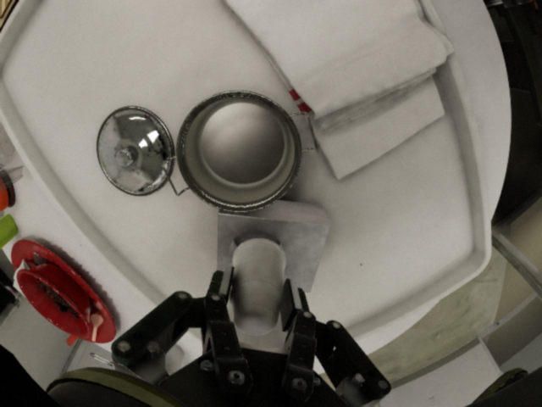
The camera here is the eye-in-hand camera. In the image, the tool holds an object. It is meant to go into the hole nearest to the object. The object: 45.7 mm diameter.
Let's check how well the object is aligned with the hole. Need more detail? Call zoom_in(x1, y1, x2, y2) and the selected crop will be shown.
zoom_in(180, 180, 380, 380)
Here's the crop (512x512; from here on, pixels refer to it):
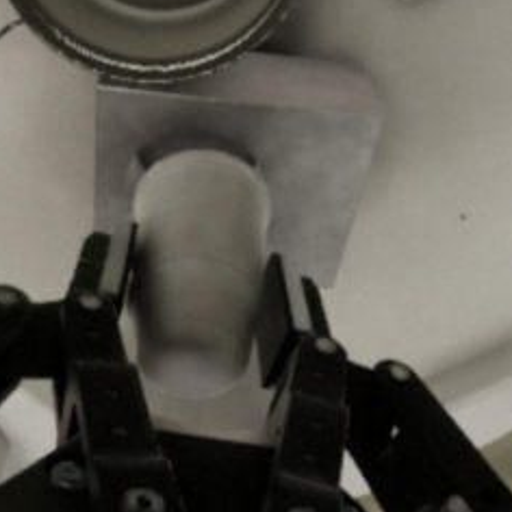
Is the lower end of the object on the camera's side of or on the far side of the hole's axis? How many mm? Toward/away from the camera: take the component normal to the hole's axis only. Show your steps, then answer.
Leading end at [202, 207], hole at [194, 187]
Gap along the axis ≈ 16.5 mm
Pushed straight in, it lands at [203, 177]
Its miss has a component of 10.3 px towards the camera
Scale that way ≈ 2.22 px/mm
Offset = 10.3 / 2.22 = 4.6 mm
Answer: 4.6 mm to the camera's side
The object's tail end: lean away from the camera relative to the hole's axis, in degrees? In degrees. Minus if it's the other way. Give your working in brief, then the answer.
If it were straight, the object would be seen about 40° from end-on
It's seen about 36° from end-on
Its tail end leans 40 - 36 = 4° towards the camera, so its leading end points away from the camera
Answer: -4
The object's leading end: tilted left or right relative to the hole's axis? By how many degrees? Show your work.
Leading end at [202, 207]
50 mm back along its center line: [197, 313]
If it were straight, that would be at [196, 321]
The difference has a component of 0.4 px right
At about 3.69 px/mm, that's 0.4 / 3.69 = 0.1 mm
Its tail end leans asin(0.1 / 50) = 0° that way
Answer: 0°
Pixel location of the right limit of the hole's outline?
[263, 191]
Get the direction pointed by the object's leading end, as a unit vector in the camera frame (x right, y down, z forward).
[-0.01, -0.38, 0.92]
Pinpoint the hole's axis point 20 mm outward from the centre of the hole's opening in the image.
[191, 223]
